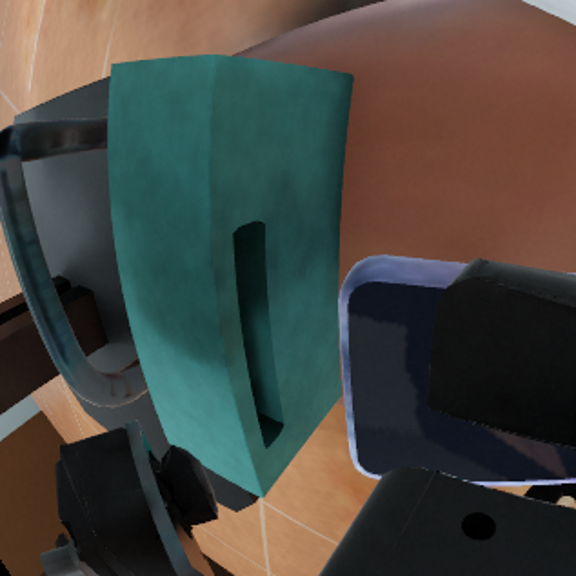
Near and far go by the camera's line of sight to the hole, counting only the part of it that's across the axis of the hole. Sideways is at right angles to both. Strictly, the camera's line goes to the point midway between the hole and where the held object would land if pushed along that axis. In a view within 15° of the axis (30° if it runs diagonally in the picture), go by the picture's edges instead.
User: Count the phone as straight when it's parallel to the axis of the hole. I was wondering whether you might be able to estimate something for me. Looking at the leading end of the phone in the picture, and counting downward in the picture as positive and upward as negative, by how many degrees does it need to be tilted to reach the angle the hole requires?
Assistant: -11.2°
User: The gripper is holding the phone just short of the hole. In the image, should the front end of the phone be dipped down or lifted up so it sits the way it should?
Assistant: up
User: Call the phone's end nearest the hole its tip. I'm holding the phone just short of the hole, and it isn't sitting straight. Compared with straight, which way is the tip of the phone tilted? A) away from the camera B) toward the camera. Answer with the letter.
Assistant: B
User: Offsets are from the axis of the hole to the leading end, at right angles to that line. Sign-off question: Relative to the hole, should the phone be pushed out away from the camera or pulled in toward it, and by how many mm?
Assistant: In toward the camera, 3.0 mm
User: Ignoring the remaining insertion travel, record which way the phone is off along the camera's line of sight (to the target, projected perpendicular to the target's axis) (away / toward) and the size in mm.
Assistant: Away, 3.0 mm
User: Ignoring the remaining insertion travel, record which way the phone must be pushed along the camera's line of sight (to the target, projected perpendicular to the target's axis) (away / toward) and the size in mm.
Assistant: Toward, 3.0 mm
